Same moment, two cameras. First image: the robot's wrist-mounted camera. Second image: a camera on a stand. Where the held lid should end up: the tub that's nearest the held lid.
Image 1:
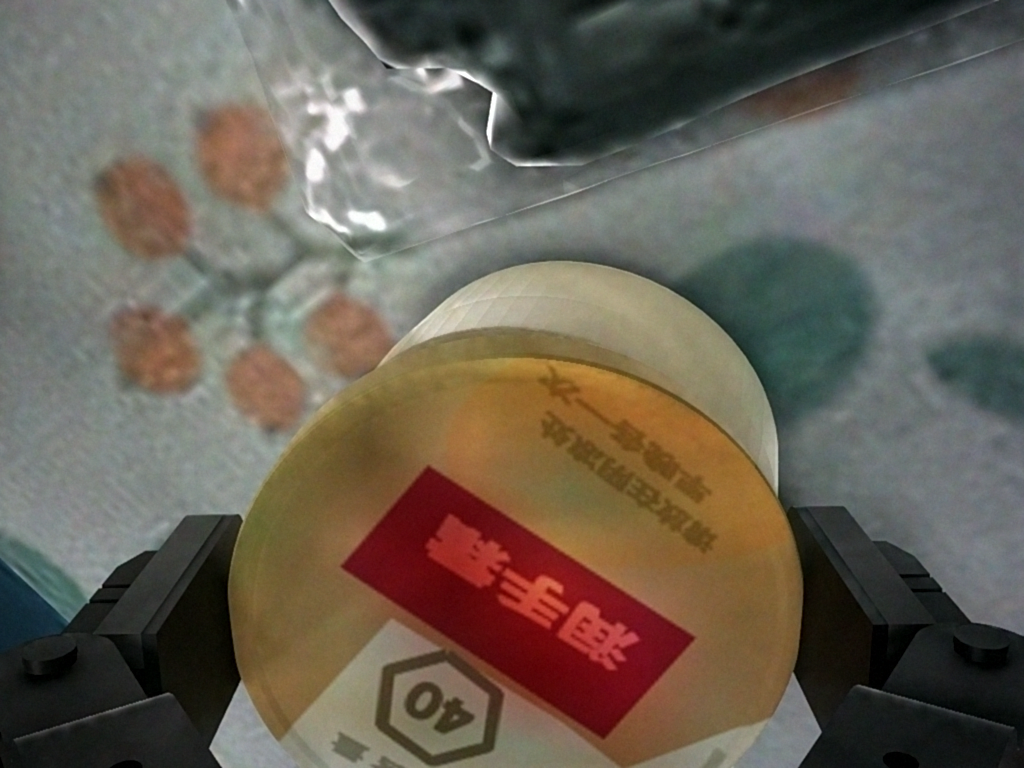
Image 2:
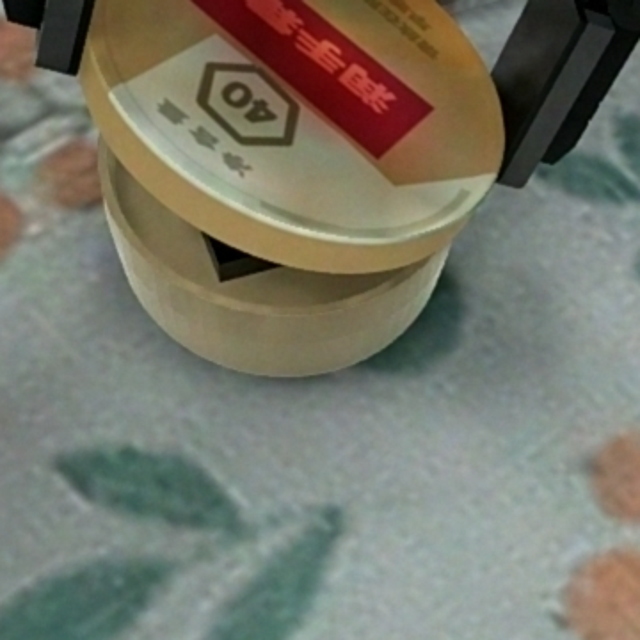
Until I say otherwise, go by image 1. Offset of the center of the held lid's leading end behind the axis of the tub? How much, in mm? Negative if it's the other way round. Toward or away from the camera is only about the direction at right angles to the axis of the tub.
-0.8

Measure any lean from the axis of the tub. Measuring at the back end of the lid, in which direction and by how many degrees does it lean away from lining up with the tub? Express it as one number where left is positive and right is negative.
-13°

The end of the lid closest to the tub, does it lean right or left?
It leans left.

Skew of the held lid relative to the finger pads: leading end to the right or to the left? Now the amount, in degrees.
0 degrees

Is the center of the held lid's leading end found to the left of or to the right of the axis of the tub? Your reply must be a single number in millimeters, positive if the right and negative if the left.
0.5

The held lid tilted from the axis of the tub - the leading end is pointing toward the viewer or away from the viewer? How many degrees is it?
Away, 14 degrees

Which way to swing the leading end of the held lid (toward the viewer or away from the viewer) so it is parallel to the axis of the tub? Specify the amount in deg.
Toward, 14 degrees

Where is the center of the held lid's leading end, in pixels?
[515, 588]

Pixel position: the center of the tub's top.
[536, 533]

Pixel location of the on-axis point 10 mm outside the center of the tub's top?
[517, 576]

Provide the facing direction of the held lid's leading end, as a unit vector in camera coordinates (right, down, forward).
[0.00, -0.36, 0.93]

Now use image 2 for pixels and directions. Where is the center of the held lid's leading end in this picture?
[290, 105]

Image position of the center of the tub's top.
[285, 153]

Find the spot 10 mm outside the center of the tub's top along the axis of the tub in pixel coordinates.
[285, 119]

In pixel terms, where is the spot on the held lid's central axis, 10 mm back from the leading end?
[308, 63]

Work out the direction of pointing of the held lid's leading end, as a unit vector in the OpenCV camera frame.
[-0.39, 0.48, 0.79]

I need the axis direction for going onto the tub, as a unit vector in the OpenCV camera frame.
[-0.12, 0.36, 0.93]

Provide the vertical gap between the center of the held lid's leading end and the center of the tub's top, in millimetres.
13.2 mm

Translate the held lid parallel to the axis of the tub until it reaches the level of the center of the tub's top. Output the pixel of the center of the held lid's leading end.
[289, 151]

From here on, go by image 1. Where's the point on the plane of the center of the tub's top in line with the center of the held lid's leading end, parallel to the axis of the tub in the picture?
[541, 531]

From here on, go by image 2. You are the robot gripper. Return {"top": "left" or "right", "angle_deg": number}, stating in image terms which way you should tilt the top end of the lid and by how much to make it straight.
{"top": "left", "angle_deg": 17}

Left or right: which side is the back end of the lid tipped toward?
Right
